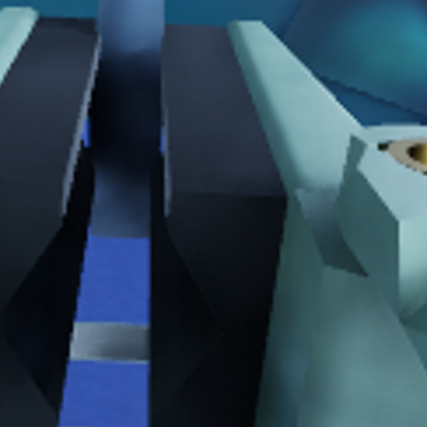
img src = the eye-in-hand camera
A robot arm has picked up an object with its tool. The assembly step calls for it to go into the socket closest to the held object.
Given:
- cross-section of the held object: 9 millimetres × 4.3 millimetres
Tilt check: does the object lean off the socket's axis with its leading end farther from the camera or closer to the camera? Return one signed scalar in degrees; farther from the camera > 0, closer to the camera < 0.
5
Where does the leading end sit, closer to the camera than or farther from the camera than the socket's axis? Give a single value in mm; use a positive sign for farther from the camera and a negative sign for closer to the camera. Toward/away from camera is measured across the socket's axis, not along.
-2.2
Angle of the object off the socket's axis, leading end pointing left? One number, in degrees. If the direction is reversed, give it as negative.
0
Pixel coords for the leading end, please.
(120, 228)
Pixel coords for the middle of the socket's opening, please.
(109, 341)
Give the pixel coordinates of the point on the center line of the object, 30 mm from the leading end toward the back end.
(130, 25)
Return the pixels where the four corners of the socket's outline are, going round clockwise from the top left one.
(71, 323), (149, 327), (150, 360), (68, 357)
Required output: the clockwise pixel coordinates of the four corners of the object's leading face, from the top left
(91, 217), (151, 221), (150, 239), (89, 236)
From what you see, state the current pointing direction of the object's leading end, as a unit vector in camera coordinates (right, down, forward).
[-0.03, 0.78, 0.63]
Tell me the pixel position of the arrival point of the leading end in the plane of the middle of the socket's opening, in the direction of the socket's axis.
(114, 352)
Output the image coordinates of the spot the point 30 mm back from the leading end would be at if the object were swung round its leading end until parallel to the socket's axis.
(132, 15)
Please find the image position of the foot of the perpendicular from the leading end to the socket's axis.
(116, 219)
